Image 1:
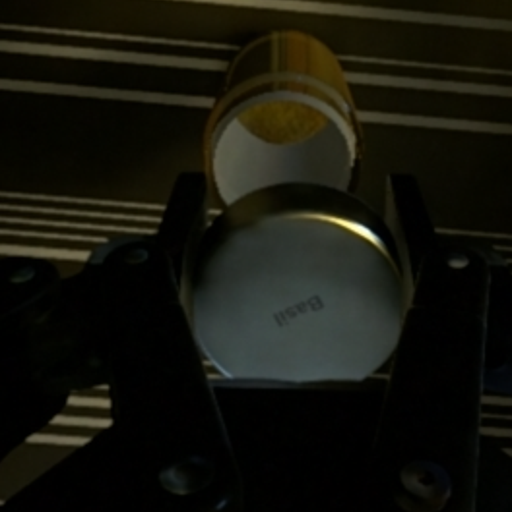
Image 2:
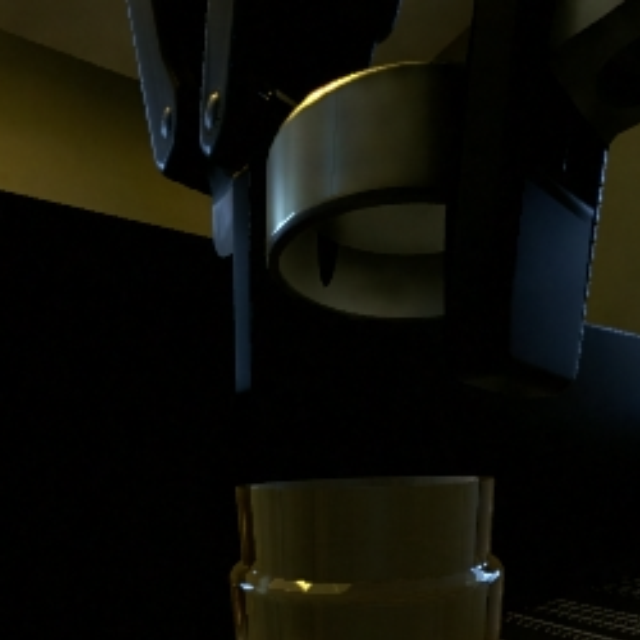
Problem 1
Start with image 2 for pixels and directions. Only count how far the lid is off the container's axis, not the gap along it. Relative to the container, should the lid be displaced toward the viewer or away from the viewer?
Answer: Toward the viewer
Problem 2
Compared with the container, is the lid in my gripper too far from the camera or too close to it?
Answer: It's too far from the camera.
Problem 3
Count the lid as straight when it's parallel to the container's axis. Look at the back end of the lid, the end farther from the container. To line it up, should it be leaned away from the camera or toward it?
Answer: Toward it
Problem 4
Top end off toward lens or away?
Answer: away
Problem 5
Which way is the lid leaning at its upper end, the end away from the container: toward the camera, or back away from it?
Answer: Back away from it
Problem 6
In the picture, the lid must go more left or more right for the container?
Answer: More left
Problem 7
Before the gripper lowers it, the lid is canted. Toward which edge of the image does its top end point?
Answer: Right
